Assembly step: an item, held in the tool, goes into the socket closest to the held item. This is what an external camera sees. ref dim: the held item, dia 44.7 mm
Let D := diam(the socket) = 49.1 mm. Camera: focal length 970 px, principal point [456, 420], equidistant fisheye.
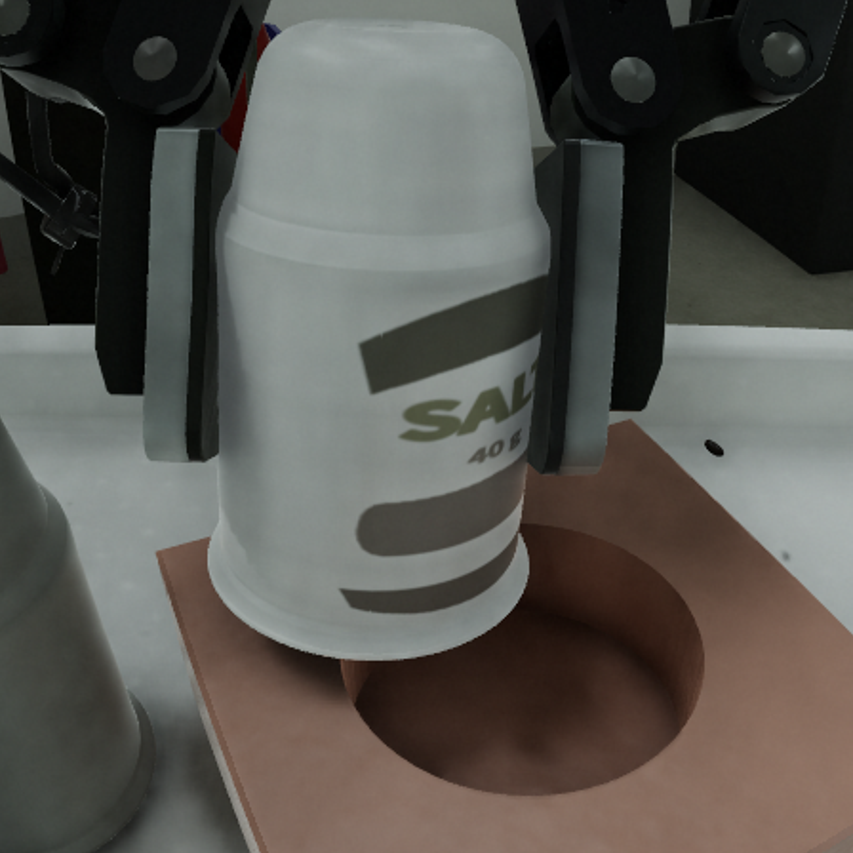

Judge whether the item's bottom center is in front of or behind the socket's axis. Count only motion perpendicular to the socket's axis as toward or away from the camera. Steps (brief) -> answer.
Bottom at [368, 563], socket at [523, 642]
Gap along the axis ≈ 3.8 mm
Pushed straight in, it lands at [369, 582]
Its miss has a component of 60.0 px away from the viewer
Scale that way ≈ 5.2 px/mm
Offset = 60.0 / 5.2 = 11.5 mm
Answer: behind
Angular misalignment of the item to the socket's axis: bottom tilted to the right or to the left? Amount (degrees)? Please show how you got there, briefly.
Bottom at [368, 563]
50 mm back along its center line: [382, 213]
If it were straight, that would be at [348, 231]
The difference has a component of 29.8 px to the right
At about 8.74 px/mm, that's 29.8 / 8.74 = 3.4 mm
Its upper end leans asin(3.4 / 50) = 4° that way, so its bottom points to the left
Answer: left, 4 deg
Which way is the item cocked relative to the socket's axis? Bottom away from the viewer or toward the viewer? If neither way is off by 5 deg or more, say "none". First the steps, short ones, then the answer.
Bottom at [368, 563]
50 mm back along its center line: [382, 213]
If it were straight, that would be at [348, 231]
The difference has a component of 21.7 px away from the viewer
At about 3.5 px/mm, that's 21.7 / 3.5 = 6.2 mm
Its upper end leans asin(6.2 / 50) = 7° that way, so its bottom points toward the viewer
Answer: toward
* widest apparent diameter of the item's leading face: 313 px
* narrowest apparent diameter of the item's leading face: 186 px
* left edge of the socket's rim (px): [340, 642]
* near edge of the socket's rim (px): [535, 796]
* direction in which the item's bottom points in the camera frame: [-0.08, 0.88, 0.46]
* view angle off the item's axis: 54 deg
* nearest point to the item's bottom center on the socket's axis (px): [525, 623]
